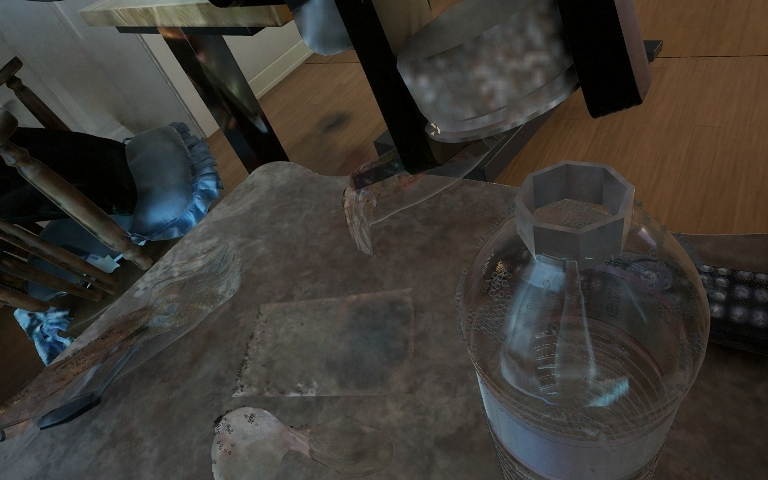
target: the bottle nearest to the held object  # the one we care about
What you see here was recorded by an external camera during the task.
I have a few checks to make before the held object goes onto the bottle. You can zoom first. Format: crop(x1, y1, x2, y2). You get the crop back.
crop(260, 0, 720, 460)
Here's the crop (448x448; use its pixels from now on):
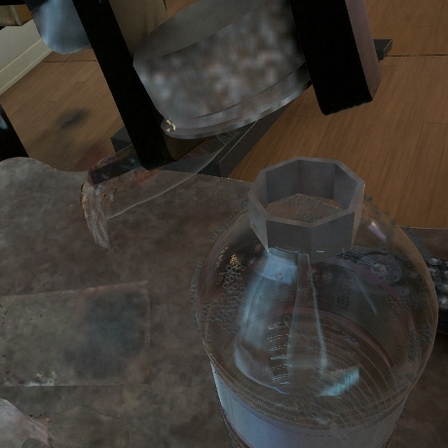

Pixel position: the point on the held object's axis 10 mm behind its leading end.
[217, 37]

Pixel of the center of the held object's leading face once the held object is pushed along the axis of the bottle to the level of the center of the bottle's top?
[251, 212]

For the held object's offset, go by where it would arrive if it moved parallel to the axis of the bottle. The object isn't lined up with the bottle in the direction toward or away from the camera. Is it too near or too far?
Too near

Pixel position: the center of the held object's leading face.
[238, 89]

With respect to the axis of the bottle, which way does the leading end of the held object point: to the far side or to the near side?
near side

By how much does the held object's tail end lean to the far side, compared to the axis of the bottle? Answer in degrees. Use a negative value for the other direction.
5

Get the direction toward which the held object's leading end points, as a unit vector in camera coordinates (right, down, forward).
[0.48, 0.72, 0.51]

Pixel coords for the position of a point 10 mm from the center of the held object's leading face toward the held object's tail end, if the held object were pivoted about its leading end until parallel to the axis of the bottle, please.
[232, 34]

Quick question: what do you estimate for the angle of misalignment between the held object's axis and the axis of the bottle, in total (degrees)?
15°
